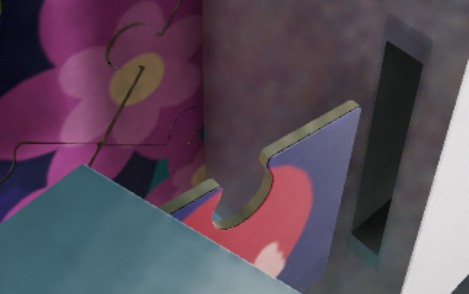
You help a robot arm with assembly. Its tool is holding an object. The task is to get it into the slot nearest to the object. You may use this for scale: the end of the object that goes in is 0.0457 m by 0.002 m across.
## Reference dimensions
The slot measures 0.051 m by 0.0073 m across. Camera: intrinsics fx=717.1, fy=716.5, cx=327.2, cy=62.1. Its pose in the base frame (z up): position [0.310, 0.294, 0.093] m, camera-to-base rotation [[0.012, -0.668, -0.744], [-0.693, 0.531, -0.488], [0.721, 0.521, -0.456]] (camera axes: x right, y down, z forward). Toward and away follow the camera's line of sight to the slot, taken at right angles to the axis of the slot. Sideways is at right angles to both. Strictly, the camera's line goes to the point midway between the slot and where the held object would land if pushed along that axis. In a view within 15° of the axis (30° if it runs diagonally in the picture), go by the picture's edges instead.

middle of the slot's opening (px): [381, 161]
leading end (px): [337, 197]
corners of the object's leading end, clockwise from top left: [353, 98], [362, 105], [324, 275], [317, 268]
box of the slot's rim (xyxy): [350, 40, 423, 256]
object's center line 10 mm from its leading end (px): [293, 226]
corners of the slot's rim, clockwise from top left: [386, 40], [423, 63], [378, 256], [350, 233]
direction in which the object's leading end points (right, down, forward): [0.73, -0.37, 0.58]
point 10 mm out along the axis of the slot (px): [343, 192]
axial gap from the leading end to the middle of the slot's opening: 9 mm
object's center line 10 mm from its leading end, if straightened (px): [295, 230]
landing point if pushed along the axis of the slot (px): [372, 168]
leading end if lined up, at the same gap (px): [345, 190]

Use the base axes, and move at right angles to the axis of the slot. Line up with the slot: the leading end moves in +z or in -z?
+z

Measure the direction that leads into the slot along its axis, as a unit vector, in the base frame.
[-0.13, -0.99, 0.00]

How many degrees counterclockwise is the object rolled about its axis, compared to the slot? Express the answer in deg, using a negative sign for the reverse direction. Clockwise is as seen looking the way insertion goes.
-1

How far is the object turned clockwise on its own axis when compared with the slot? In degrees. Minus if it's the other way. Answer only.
1

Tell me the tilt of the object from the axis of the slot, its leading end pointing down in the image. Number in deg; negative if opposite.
5

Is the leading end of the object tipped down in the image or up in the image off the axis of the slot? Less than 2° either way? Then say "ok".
down

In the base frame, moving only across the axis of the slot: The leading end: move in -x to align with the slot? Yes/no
no

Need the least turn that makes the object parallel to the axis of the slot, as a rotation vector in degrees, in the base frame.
[4, -1, 3]

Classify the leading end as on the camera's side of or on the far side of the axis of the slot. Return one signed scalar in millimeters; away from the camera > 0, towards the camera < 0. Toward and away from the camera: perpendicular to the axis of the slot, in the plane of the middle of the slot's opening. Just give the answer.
4
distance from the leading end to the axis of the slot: 4 mm
